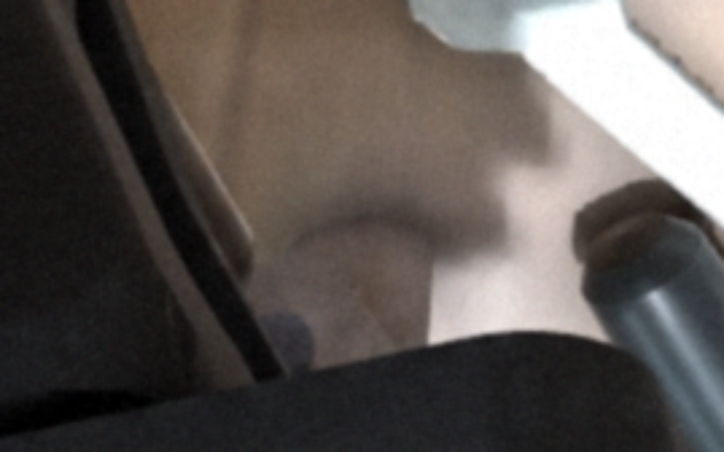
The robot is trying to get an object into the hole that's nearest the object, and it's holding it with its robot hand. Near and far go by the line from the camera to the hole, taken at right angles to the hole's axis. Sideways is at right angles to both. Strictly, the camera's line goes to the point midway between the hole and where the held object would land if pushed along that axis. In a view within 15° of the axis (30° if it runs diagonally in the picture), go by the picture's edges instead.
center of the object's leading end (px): (241, 278)
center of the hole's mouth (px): (276, 349)
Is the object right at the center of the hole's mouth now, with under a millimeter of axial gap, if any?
no
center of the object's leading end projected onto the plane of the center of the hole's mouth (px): (298, 356)
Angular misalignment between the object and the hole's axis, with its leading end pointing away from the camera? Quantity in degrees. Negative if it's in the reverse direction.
-1.3
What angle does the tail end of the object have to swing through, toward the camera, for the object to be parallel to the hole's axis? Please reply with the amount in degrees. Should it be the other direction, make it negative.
1.3
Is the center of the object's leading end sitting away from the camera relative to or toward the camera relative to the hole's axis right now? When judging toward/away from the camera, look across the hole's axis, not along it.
toward
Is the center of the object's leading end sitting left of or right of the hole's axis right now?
right
